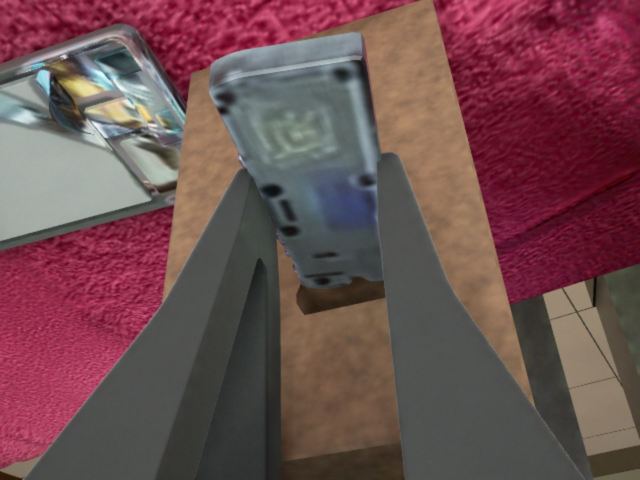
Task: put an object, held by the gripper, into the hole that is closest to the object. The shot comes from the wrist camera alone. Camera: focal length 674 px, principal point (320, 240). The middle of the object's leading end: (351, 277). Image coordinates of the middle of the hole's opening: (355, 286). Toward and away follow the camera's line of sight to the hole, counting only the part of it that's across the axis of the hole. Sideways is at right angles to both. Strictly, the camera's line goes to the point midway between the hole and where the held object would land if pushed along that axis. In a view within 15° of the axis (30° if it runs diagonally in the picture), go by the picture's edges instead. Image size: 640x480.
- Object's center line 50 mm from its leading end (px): (303, 132)
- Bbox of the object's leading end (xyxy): [309, 263, 394, 291]
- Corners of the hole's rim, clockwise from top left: (296, 282), (413, 255), (419, 290), (296, 316)
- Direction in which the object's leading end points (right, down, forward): [0.19, 0.49, 0.85]
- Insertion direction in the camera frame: [0.32, 0.58, 0.75]

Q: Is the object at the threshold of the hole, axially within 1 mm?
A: Yes
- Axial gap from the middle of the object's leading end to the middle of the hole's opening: 0.8 mm
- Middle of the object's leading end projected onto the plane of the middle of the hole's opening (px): (352, 279)

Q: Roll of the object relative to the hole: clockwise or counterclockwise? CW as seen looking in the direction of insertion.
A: Clockwise

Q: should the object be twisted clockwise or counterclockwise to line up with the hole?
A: counterclockwise

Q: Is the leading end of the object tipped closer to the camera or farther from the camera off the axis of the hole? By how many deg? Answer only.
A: Farther, 10°

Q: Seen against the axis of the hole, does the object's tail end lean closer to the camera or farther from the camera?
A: Closer

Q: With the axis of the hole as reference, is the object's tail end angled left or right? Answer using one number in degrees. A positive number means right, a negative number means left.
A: 5

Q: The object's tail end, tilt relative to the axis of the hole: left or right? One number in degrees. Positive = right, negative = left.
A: 5

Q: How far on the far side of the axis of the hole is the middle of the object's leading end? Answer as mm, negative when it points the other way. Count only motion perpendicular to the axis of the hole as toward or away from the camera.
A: 2.0
